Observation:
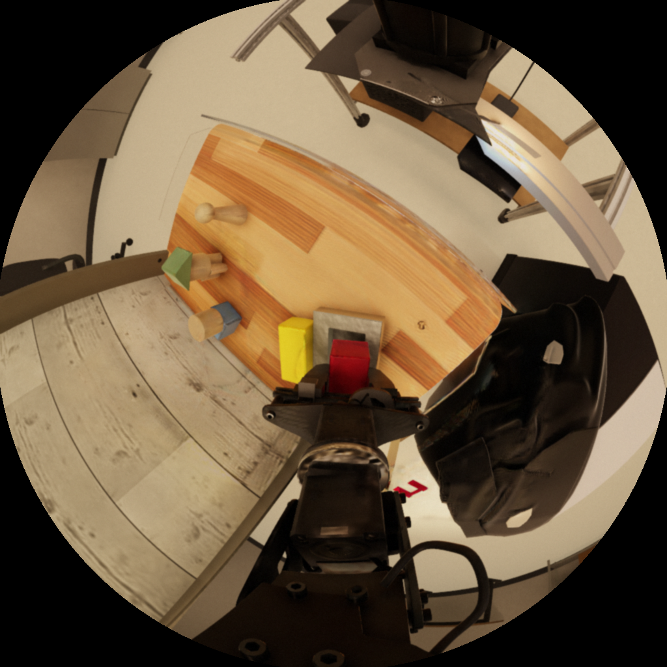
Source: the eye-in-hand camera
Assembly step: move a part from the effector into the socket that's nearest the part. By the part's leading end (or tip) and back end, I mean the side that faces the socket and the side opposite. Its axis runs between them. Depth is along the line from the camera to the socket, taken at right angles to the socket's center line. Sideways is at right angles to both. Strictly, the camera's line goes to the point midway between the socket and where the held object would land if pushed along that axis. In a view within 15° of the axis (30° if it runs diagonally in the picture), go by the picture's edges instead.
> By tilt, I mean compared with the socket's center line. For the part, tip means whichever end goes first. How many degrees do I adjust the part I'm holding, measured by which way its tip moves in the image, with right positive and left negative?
14°

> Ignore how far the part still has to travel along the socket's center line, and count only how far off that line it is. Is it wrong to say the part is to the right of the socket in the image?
No

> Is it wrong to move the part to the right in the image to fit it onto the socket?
Yes
